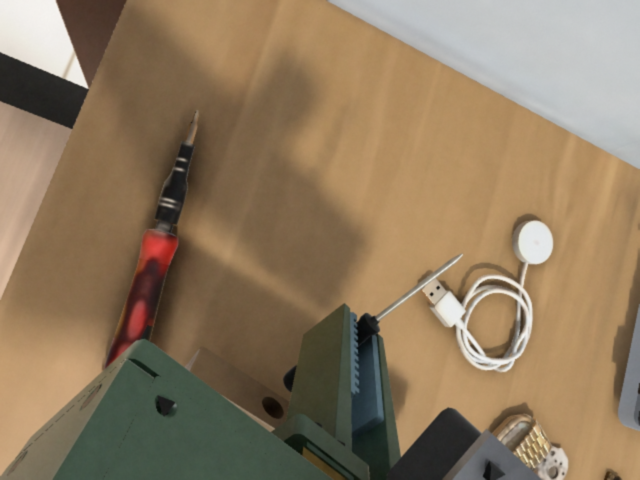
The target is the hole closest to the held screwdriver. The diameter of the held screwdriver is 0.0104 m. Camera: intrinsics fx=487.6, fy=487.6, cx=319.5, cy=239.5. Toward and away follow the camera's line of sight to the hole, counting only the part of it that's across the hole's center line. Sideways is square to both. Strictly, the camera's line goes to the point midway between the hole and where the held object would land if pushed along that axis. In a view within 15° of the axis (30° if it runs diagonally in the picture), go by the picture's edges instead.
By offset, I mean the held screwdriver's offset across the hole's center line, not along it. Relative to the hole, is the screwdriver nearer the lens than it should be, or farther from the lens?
Farther

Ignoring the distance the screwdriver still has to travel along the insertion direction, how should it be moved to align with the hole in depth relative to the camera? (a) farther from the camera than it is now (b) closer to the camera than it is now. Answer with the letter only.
b

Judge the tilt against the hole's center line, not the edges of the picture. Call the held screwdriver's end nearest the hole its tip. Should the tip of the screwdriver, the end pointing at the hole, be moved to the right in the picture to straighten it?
Yes

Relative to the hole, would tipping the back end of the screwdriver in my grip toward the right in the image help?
No

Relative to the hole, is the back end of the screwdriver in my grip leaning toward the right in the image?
Yes
